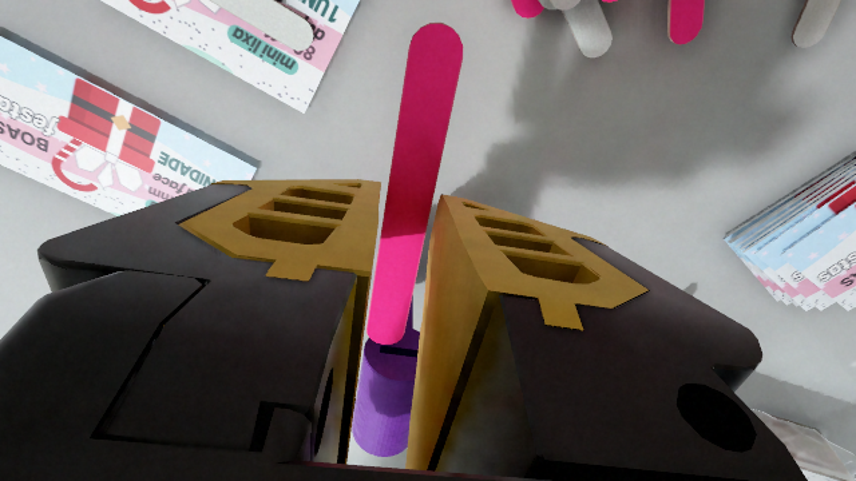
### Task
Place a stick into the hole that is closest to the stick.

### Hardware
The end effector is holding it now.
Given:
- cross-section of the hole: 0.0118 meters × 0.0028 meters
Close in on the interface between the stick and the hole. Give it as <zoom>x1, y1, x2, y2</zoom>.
<zoom>290, 220, 480, 410</zoom>
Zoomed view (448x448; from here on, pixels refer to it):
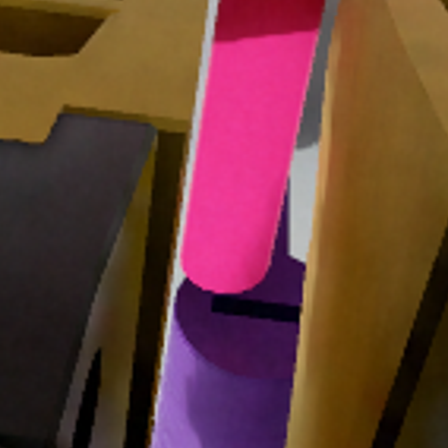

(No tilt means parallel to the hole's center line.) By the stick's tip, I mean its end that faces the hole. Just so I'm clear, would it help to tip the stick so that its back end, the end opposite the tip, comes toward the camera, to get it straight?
Yes

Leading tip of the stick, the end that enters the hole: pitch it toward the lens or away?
Away

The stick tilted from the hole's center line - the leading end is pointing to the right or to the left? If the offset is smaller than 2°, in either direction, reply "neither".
neither

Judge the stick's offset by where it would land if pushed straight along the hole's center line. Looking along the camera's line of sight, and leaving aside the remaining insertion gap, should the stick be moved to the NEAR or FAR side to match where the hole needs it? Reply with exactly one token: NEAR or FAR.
FAR

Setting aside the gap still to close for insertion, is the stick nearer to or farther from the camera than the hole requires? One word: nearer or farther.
nearer

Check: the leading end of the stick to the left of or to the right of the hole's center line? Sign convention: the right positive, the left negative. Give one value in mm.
-5.2

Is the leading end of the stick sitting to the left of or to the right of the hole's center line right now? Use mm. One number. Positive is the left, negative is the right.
5.2
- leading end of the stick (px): (219, 289)
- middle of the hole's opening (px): (260, 309)
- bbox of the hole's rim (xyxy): [211, 294, 307, 324]
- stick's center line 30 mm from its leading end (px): (257, 79)
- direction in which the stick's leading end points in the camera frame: [-0.18, 0.82, 0.54]
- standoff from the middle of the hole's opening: 6.9 mm
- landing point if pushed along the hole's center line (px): (211, 329)
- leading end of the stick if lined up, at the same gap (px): (268, 270)
